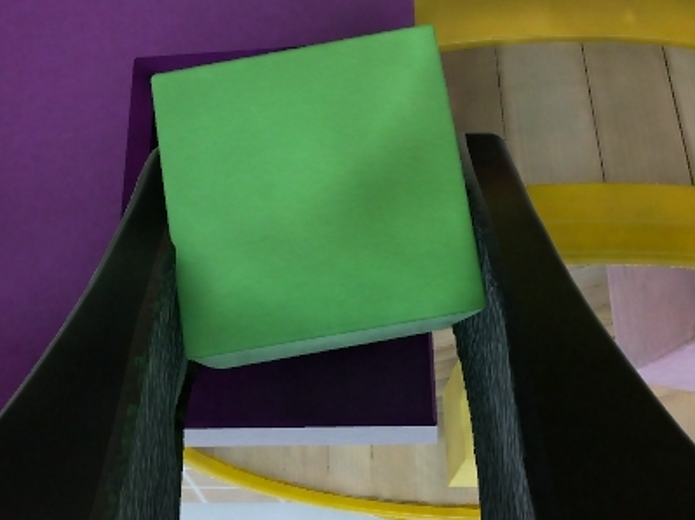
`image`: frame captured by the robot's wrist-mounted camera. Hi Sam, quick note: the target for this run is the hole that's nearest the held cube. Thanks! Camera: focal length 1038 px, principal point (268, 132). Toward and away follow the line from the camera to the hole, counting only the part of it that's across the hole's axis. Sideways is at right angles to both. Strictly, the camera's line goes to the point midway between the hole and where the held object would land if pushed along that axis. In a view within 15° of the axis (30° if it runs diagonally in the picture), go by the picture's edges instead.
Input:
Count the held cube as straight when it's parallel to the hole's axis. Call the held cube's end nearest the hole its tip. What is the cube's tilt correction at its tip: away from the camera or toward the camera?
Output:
The tip needs 7.6° toward the camera.
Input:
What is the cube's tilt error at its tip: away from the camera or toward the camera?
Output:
The tip is off by 7.6° away from the camera.
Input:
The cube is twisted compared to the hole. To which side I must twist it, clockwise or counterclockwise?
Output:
Clockwise
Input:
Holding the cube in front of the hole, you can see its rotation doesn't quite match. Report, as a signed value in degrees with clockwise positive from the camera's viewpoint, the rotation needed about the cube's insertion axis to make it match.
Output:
+9.0 degrees
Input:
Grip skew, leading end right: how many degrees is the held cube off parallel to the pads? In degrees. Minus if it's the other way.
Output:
-0.8
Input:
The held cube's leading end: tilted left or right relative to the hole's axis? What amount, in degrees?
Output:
2.1 deg left
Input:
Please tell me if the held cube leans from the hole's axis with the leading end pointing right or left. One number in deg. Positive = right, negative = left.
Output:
-2.1
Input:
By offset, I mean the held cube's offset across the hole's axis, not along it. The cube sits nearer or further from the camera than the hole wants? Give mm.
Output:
Nearer, 19.5 mm.
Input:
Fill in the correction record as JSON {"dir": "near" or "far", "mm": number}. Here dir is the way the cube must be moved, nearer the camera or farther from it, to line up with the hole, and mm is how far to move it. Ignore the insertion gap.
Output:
{"dir": "far", "mm": 19.5}
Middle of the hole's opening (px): (236, 152)
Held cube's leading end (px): (320, 232)
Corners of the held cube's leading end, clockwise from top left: (185, 143), (415, 101), (464, 326), (220, 369)
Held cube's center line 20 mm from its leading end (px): (318, 207)
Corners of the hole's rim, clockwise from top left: (128, 57), (350, 42), (357, 258), (117, 266)
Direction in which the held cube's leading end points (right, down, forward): [0.06, 0.25, 0.97]
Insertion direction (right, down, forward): [0.15, 0.35, 0.93]
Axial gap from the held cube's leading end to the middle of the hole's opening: 6.3 mm
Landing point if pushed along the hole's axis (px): (324, 242)
